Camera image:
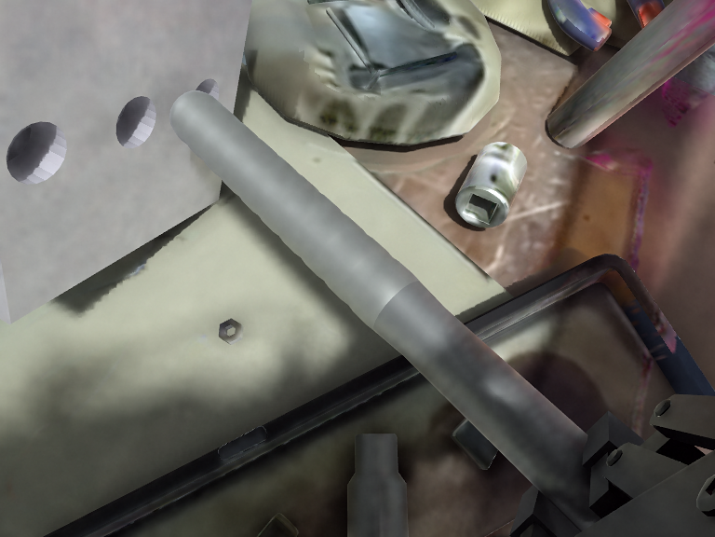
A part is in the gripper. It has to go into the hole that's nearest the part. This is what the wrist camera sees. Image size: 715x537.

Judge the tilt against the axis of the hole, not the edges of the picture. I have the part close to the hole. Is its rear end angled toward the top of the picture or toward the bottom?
Bottom
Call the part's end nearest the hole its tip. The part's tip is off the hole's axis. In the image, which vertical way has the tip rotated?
Up
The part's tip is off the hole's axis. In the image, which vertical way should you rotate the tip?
Down
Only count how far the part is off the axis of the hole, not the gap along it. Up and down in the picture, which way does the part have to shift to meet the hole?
Down
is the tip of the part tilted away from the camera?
yes
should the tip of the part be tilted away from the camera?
no
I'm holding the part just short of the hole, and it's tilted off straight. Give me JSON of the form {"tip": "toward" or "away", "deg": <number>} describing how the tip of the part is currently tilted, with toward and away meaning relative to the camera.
{"tip": "away", "deg": 18}
